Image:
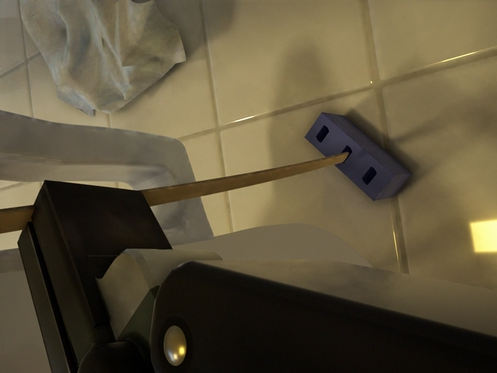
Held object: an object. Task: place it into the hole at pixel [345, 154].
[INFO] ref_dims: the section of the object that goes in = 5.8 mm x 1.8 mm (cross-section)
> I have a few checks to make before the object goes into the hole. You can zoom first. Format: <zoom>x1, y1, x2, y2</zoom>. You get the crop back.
<zoom>280, 110, 380, 210</zoom>
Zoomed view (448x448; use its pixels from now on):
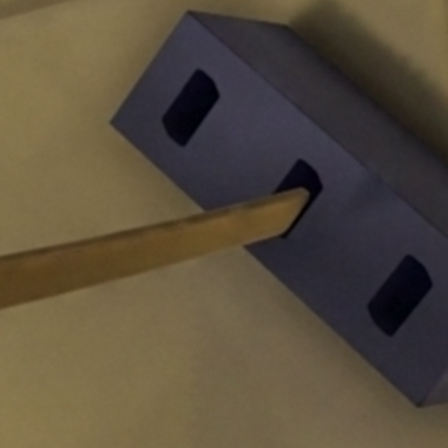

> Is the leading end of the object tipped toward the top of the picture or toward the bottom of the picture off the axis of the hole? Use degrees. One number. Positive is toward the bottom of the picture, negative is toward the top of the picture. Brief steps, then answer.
Leading end at (293, 210)
50 mm back along its center line: (78, 249)
If it were straight, that would be at (33, 211)
The difference has a component of 37.5 px toward the bottom of the picture
At about 11.78 px/mm, that's 37.5 / 11.78 = 3.2 mm
Its back end leans asin(3.2 / 50) = 4° that way, so its leading end points toward the top of the picture
So: -4

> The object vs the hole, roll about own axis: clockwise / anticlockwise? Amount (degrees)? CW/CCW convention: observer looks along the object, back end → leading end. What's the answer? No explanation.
2° anticlockwise

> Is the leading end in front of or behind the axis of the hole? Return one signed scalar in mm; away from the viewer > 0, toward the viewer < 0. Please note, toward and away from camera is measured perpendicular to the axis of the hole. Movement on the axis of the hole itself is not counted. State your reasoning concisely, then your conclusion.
Leading end at (293, 210), hole at (291, 198)
Gap along the axis ≈ 12.2 mm
Pushed straight in, it lands at (343, 210)
Its miss has a component of 52.2 px toward the viewer
Scale that way ≈ 8.44 px/mm
Offset = 52.2 / 8.44 = 6.2 mm
So: -6.2

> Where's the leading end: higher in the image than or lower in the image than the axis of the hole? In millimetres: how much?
1.2 mm lower
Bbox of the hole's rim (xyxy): [261, 159, 323, 237]
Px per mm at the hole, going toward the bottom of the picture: 9.1
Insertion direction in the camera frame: [0.60, -0.05, 0.80]
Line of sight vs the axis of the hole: 26°
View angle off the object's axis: 21°
